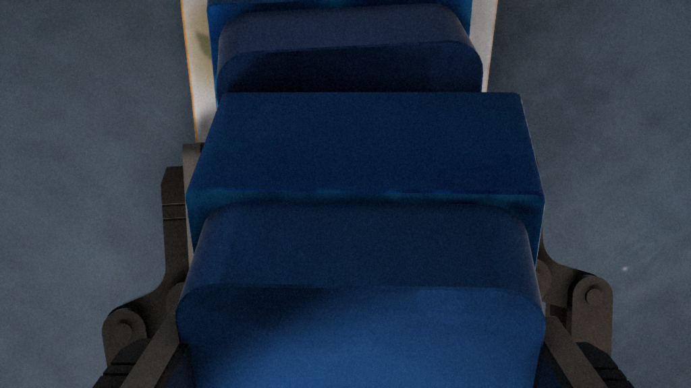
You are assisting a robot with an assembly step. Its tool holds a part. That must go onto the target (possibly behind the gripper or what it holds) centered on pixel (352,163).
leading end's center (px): x=370, y=214
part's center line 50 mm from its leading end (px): x=362, y=375
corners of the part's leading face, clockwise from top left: x=219, y=91, x=522, y=92, x=497, y=318, x=247, y=314
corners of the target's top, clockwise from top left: x=210, y=53, x=487, y=38, x=468, y=254, x=235, y=271
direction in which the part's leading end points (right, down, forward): [0.05, -0.57, 0.82]
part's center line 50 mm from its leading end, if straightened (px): x=405, y=371
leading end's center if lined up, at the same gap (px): x=355, y=180

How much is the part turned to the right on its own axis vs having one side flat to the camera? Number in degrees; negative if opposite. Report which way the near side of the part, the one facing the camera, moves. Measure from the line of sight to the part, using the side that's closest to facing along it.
-3

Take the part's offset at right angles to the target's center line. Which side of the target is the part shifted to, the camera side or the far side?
The far side, 10.2 mm.

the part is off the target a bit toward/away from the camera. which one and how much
away, 10.2 mm

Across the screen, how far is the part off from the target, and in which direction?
1.6 mm to the right

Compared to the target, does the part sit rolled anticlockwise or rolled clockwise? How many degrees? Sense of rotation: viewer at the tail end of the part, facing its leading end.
anticlockwise, 1 degree

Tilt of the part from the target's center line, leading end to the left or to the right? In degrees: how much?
right, 9 degrees

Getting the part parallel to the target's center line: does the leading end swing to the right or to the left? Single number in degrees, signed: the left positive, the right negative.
9
